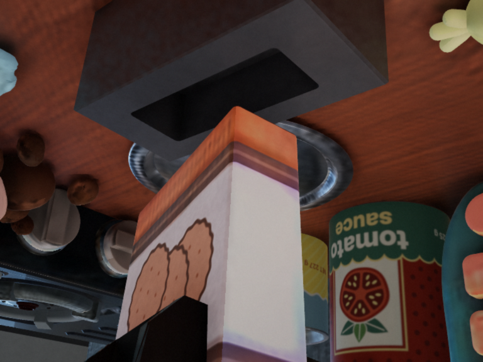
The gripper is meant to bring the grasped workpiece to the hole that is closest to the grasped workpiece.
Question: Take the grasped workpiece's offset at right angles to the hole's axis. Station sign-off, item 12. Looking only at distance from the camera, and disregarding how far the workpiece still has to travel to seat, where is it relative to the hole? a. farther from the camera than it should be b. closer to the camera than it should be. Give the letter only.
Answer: a
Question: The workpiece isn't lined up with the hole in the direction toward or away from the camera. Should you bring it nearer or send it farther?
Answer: Nearer
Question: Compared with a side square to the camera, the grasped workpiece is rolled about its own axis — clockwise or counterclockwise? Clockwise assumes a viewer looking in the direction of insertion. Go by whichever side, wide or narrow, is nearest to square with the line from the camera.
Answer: clockwise
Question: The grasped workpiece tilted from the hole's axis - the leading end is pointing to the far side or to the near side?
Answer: far side
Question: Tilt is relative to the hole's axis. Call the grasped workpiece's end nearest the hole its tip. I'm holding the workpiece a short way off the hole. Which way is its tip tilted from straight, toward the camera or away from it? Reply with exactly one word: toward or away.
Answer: away
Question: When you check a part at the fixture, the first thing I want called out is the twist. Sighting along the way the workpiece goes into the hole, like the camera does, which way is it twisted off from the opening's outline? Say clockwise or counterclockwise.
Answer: counterclockwise
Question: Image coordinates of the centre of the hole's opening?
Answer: (219, 101)
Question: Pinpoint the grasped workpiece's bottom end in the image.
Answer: (211, 176)
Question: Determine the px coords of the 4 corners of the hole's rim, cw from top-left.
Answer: (128, 113), (275, 46), (321, 86), (177, 142)
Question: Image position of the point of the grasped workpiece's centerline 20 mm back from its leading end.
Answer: (205, 243)
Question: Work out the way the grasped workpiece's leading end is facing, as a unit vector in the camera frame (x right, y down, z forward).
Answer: [0.03, -0.76, 0.65]
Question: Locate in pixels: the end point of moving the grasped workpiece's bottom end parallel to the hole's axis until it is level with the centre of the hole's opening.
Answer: (218, 105)
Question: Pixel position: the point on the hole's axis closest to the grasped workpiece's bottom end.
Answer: (212, 172)
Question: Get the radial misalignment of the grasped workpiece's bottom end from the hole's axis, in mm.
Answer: 2.0 mm
